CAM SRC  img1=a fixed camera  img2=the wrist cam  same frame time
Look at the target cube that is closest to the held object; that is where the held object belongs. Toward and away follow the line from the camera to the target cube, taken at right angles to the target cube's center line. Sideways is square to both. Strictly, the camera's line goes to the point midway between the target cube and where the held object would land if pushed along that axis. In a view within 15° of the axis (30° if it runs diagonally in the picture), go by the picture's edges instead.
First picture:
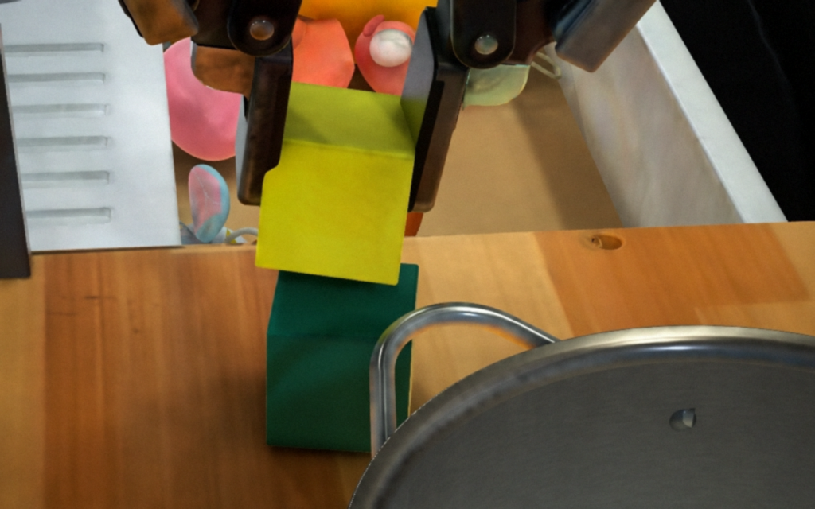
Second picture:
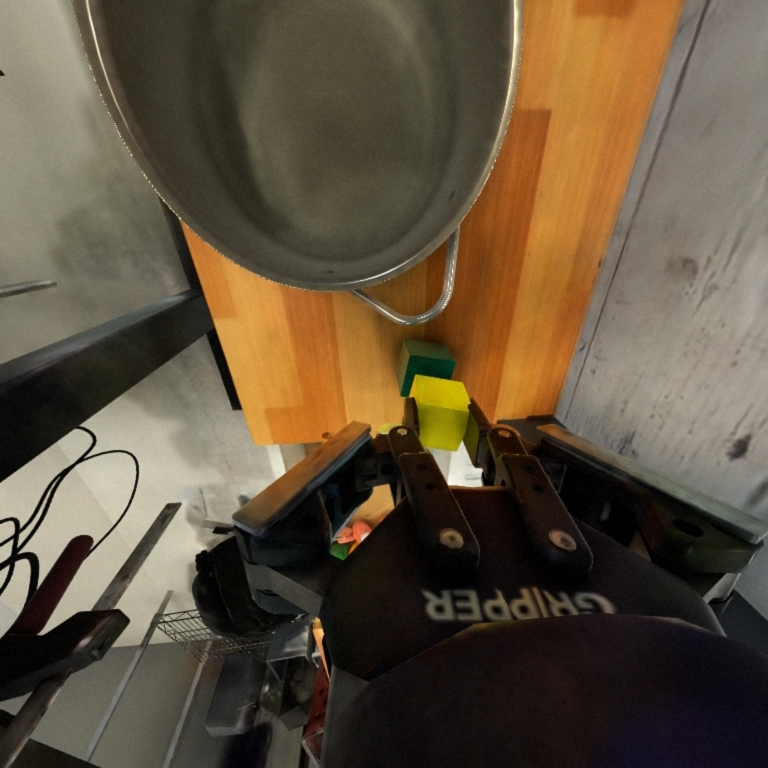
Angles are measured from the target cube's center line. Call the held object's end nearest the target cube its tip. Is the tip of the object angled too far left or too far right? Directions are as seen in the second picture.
Too far right

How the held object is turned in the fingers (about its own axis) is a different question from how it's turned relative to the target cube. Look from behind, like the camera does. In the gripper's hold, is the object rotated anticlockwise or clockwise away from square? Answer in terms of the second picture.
It's rotated clockwise by 11 degrees.

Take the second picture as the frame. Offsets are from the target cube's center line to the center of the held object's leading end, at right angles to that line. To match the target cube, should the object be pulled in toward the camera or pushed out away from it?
Pulled in
